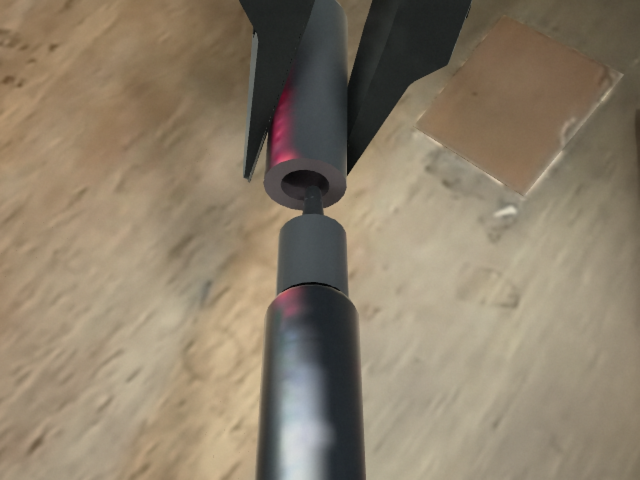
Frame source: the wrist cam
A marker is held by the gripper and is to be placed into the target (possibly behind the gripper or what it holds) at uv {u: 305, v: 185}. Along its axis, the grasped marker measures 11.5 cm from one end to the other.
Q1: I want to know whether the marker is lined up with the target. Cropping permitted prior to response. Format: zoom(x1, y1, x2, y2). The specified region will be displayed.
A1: zoom(230, 120, 490, 380)
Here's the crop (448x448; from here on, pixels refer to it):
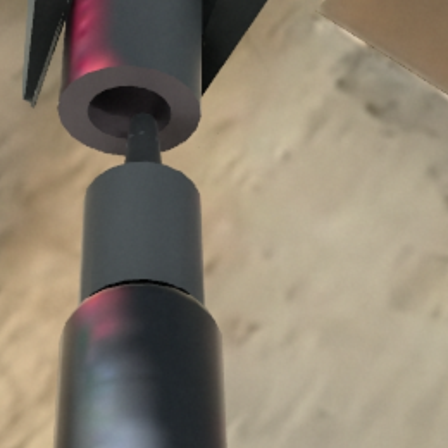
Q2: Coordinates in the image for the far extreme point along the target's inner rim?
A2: [128, 139]
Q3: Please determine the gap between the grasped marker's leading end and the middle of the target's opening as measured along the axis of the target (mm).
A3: 1
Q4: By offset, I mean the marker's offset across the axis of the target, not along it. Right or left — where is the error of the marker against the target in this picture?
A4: Right
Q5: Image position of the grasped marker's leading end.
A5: [143, 121]
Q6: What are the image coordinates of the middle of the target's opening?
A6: [129, 113]
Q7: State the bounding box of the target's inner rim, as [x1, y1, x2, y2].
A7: [87, 85, 171, 138]
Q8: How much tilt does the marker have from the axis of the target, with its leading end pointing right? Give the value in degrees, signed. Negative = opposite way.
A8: -1
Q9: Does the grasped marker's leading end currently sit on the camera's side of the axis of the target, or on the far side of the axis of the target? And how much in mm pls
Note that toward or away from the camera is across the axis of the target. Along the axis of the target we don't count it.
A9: 0 mm
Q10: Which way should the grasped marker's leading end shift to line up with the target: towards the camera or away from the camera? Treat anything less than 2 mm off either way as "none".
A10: none
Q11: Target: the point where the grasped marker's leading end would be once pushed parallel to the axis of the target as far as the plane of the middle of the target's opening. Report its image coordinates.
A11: [143, 112]
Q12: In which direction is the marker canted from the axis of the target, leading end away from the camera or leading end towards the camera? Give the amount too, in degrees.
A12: 10° away
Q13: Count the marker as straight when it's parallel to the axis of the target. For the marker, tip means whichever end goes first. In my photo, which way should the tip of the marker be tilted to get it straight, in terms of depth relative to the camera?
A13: Toward the camera
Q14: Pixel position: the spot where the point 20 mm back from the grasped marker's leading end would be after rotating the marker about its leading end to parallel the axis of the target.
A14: [136, 282]
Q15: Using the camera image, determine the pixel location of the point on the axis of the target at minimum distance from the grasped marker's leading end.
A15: [128, 122]
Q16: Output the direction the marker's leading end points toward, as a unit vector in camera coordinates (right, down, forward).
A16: [0.00, -0.71, 0.70]
